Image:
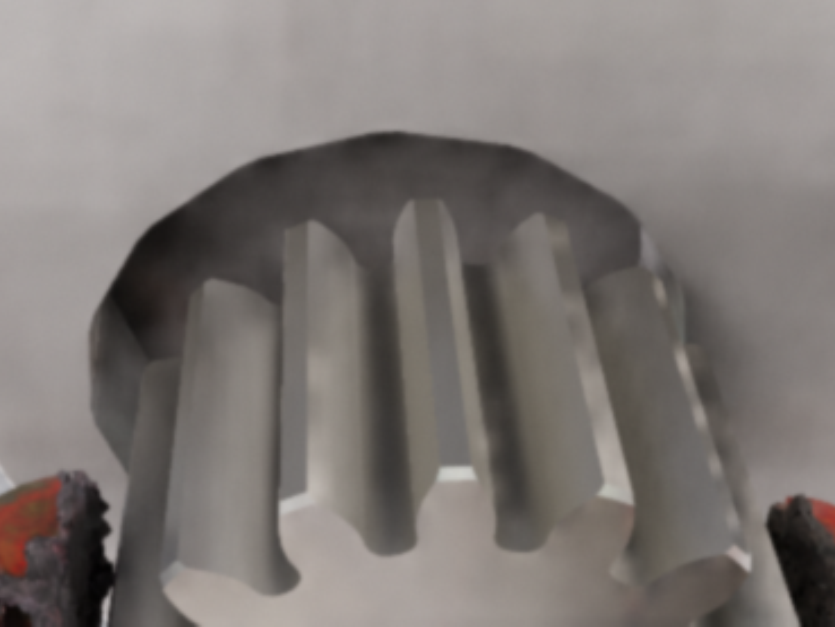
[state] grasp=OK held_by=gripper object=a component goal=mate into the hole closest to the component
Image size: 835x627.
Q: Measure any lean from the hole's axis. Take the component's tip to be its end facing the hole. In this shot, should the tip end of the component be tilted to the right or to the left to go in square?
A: It should be tilted to the left.

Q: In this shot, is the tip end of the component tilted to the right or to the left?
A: It's tilted to the right.

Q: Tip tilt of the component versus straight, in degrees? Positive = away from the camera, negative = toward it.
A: +2°

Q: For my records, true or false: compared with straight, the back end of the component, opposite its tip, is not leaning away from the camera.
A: True

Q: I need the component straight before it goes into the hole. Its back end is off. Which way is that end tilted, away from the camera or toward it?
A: Toward the camera.

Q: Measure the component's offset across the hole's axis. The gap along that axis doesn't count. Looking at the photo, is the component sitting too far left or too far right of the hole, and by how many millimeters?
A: Too far right, 2 mm
